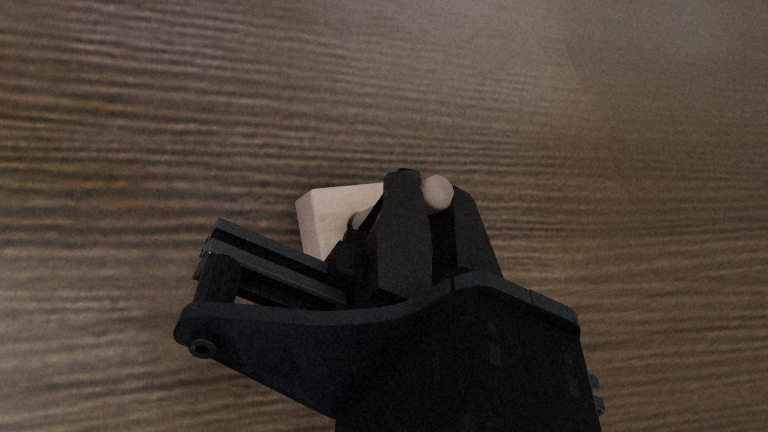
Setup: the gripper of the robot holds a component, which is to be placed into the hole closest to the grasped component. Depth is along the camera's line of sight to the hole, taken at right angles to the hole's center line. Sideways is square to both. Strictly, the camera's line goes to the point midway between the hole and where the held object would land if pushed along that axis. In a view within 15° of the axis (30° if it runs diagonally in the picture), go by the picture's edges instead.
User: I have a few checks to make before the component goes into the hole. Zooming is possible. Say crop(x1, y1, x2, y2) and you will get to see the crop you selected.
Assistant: crop(320, 170, 420, 270)
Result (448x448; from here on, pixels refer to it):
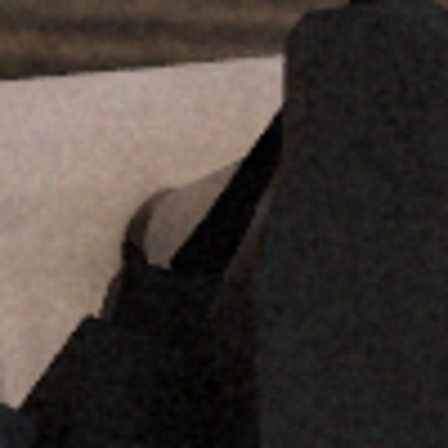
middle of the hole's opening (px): (189, 256)
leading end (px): (204, 248)
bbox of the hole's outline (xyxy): [126, 187, 254, 326]
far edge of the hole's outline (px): (246, 229)
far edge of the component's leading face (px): (256, 223)
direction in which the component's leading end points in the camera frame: [-0.39, 0.19, 0.90]
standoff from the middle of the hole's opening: 3.2 mm
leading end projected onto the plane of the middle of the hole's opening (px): (185, 257)
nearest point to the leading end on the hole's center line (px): (208, 247)

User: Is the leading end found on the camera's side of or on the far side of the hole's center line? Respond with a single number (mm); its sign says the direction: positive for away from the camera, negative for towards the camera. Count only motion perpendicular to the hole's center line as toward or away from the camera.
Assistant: -0.3
